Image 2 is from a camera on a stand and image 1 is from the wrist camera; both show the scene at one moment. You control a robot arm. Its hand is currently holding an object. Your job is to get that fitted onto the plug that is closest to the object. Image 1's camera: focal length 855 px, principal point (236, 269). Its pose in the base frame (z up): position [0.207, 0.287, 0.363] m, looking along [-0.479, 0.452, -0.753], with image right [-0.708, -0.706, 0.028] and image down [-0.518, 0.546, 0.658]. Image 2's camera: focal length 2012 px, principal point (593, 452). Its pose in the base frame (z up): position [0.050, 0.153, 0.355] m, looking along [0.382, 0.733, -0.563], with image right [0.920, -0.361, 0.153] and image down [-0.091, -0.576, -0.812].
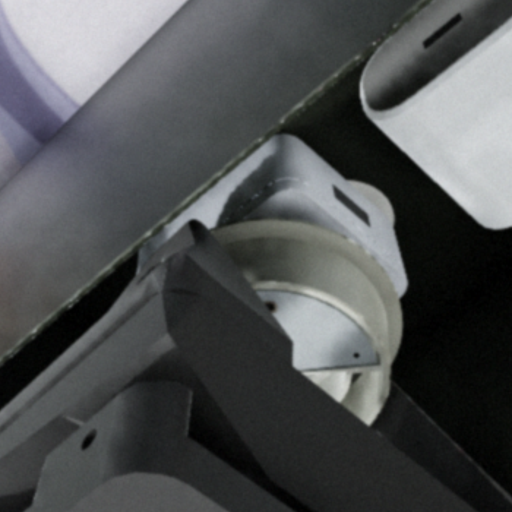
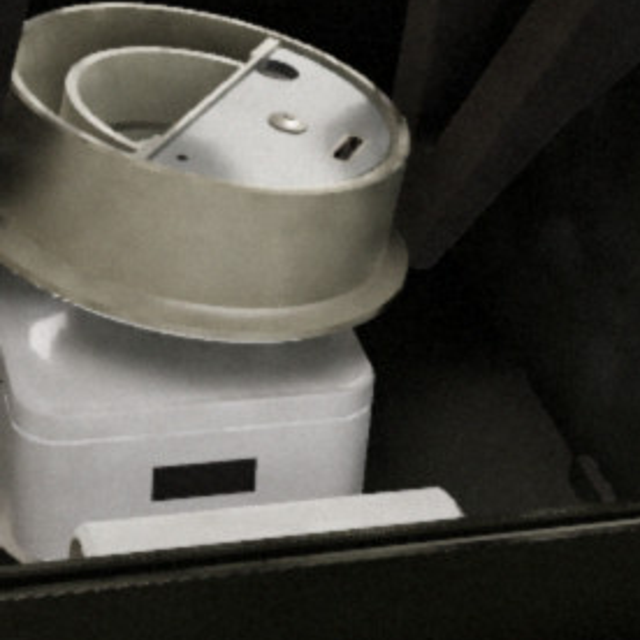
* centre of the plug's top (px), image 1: (269, 301)
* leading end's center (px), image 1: (273, 322)
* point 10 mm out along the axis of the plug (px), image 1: (272, 331)
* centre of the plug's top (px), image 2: (162, 285)
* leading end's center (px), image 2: (183, 225)
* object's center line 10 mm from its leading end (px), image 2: (198, 155)
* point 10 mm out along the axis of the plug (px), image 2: (165, 218)
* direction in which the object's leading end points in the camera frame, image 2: [-0.29, 0.81, 0.50]
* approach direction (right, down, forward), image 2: [-0.15, 0.81, 0.56]
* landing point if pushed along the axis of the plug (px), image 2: (180, 293)
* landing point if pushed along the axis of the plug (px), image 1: (270, 292)

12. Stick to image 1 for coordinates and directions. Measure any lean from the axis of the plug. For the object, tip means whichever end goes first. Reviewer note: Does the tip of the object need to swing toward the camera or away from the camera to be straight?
The tip needs to swing 7° toward the camera.

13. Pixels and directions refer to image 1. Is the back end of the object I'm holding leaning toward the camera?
Yes.

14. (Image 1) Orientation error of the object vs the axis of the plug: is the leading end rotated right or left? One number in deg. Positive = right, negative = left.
+5

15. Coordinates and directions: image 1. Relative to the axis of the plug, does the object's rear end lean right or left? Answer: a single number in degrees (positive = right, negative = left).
-5

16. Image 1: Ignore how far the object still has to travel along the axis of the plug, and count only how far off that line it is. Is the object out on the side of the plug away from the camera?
No

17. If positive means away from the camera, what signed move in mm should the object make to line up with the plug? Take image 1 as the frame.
+3 mm

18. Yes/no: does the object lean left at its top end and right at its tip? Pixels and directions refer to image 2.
no

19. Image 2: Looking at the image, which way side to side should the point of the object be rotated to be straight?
Right
